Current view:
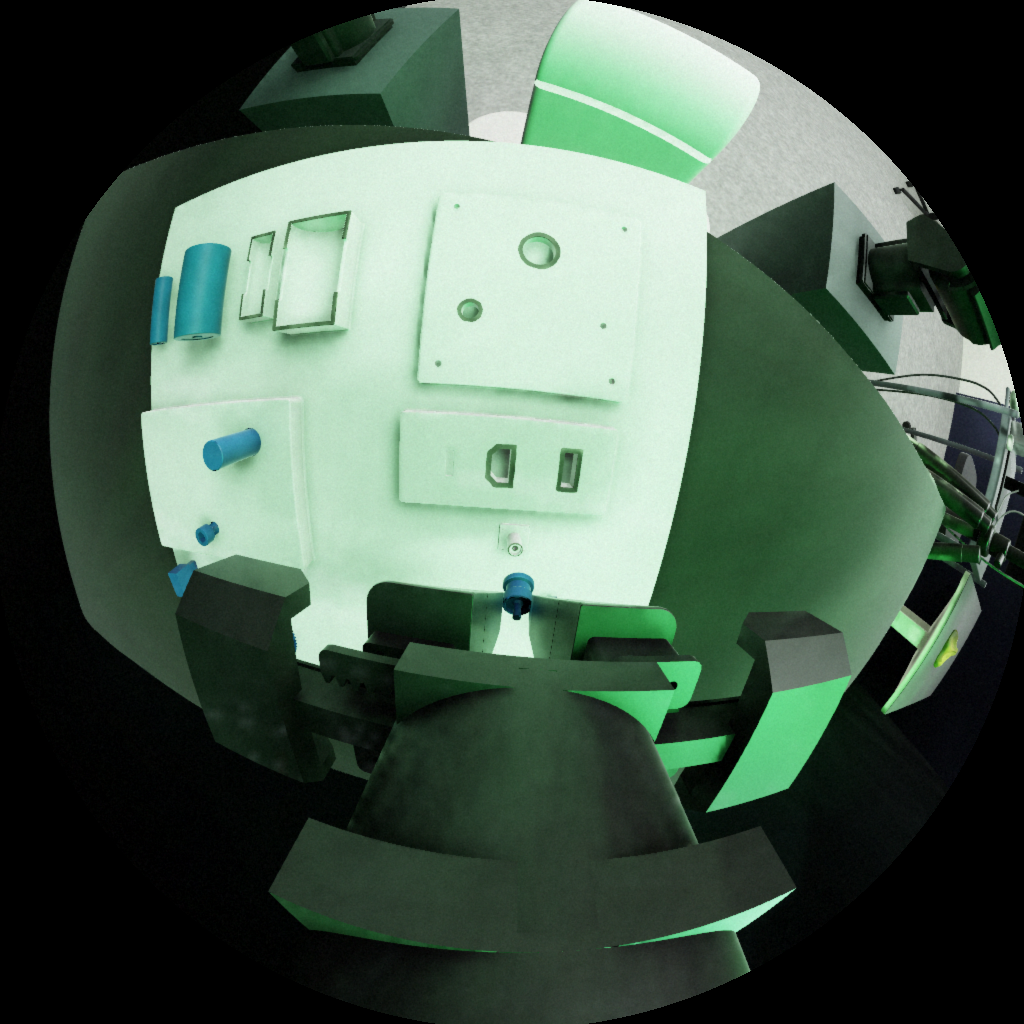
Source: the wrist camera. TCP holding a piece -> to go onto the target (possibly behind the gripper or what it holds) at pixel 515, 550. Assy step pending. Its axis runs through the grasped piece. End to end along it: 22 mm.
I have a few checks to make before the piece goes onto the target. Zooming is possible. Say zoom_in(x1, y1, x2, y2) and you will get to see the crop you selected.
zoom_in(430, 490, 570, 630)
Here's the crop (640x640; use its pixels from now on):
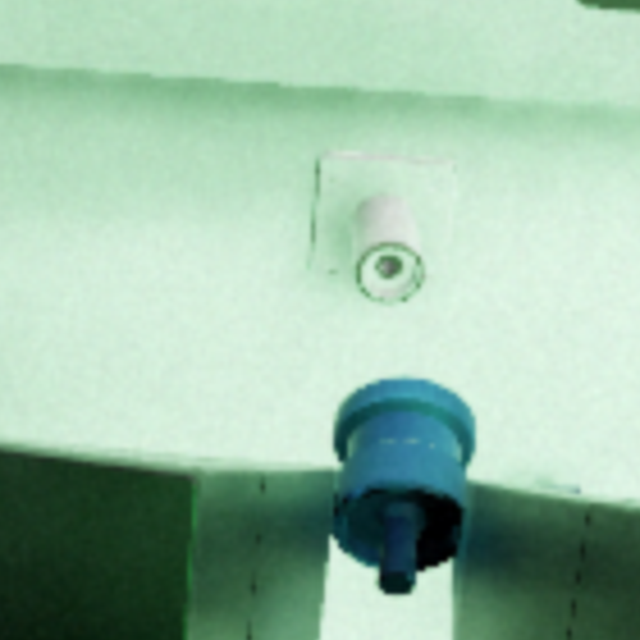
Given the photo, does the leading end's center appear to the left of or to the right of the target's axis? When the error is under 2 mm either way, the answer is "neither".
neither
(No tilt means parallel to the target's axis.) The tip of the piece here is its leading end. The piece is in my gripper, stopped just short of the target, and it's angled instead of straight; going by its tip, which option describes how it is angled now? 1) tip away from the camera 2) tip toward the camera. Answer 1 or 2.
2
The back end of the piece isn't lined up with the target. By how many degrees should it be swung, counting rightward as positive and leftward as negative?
+7°
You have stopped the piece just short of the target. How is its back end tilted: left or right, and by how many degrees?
Left, 7°
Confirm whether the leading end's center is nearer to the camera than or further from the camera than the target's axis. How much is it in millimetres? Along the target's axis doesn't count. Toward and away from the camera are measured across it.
1.8 mm further
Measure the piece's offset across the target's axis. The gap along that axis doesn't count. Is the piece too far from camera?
Yes
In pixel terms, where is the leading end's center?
(405, 424)
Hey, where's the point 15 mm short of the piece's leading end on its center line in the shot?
(399, 531)
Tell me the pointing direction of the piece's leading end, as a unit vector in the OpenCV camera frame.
[0.05, -0.54, 0.84]
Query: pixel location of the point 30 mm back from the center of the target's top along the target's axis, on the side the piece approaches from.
(407, 401)
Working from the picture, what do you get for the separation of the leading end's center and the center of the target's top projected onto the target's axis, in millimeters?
31.5
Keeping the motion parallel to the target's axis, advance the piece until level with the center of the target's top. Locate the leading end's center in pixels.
(387, 289)
